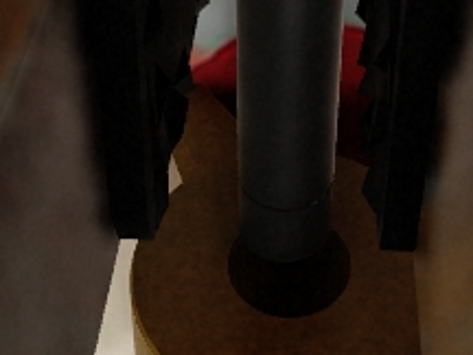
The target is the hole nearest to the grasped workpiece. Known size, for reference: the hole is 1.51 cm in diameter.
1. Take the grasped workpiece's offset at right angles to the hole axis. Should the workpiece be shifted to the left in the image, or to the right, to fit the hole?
It should be shifted to the right.
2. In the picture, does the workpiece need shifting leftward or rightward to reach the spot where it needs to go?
It needs shifting rightward.
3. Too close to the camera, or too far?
Too far.
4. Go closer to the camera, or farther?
Closer.
